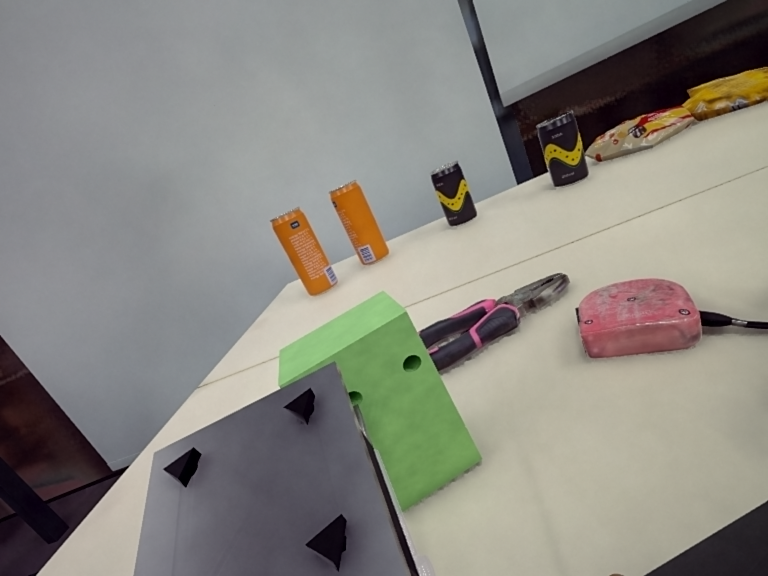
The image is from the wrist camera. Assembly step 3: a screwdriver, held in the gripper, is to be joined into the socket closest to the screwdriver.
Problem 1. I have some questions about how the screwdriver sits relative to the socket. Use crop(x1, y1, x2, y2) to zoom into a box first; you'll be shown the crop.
crop(290, 340, 390, 440)
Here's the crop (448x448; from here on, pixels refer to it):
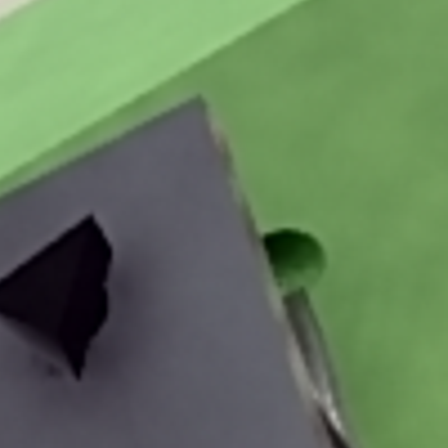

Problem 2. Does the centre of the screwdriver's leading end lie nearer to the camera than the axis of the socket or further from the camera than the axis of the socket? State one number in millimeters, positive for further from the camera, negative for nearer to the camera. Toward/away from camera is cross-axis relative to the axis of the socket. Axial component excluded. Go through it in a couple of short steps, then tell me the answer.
Leading end at (288, 295), socket at (281, 269)
Gap along the axis ≈ 4.8 mm
Pushed straight in, it lands at (280, 270)
Its miss has a component of 0.3 px further from the camera
Scale that way ≈ 9.2 px/mm
Offset = 0.3 / 9.2 = 0.0 mm
Final answer: 0.0

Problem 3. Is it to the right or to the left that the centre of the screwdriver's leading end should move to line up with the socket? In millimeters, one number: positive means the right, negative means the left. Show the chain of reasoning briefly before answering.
Leading end at (288, 295), socket at (281, 269)
Gap along the axis ≈ 4.8 mm
Pushed straight in, it lands at (280, 270)
Its miss has a component of 1.5 px to the left
Scale that way ≈ 10.51 px/mm
Offset = 1.5 / 10.51 = 0.1 mm
Final answer: 0.1

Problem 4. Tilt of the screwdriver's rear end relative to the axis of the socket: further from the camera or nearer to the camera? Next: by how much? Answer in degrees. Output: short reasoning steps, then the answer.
If it were straight, the screwdriver would be seen about 31° from end-on
It's seen about 53° from end-on
Its rear end leans 53 - 31 = 22° further from the camera, so its leading end points nearer to the camera
Final answer: 22° further

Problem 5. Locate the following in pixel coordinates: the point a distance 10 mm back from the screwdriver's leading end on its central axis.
(319, 382)

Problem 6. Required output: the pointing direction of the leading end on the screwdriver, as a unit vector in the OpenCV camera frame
[-0.34, -0.53, 0.78]

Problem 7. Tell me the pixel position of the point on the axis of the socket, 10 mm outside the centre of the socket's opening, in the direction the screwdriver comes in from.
(300, 323)
